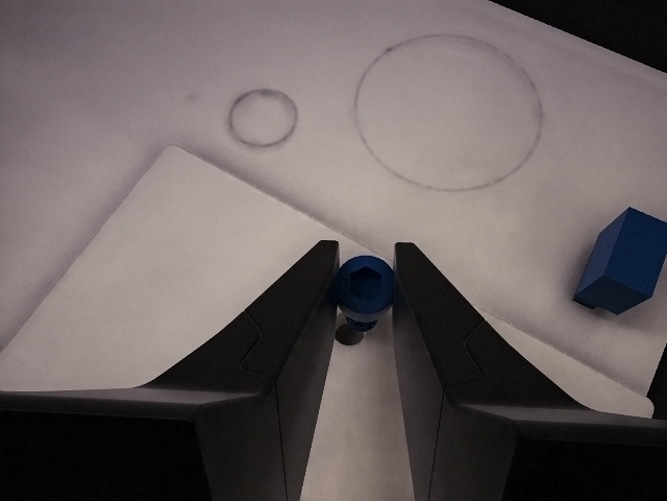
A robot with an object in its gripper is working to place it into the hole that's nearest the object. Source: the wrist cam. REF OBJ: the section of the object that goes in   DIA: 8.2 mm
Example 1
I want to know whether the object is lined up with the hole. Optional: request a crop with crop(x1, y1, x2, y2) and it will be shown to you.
crop(300, 280, 410, 390)
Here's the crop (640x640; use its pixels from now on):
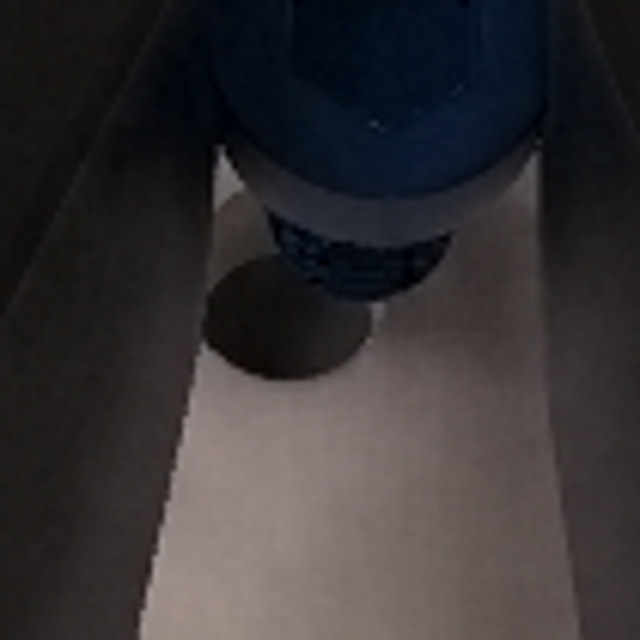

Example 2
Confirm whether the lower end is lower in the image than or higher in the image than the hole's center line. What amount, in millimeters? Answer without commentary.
1.9 mm higher

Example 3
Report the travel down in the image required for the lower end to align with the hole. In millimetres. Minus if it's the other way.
1.9

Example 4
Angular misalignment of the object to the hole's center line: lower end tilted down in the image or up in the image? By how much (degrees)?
0°

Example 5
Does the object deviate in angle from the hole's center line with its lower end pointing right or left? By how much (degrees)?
0°
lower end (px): [361, 210]
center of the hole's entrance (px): [286, 279]
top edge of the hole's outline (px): [285, 181]
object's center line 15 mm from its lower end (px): [372, 118]
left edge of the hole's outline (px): [185, 279]
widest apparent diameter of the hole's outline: 201 px
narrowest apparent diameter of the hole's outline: 194 px
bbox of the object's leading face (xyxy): [265, 118, 456, 303]
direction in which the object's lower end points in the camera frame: [0.02, 0.35, 0.93]

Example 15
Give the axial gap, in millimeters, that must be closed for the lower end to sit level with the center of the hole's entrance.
Can't tell exactly from nearly end-on: roughly 2 to 17 mm. A look from the side would settle it.
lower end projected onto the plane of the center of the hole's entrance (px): [358, 238]
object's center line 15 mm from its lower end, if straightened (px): [371, 116]
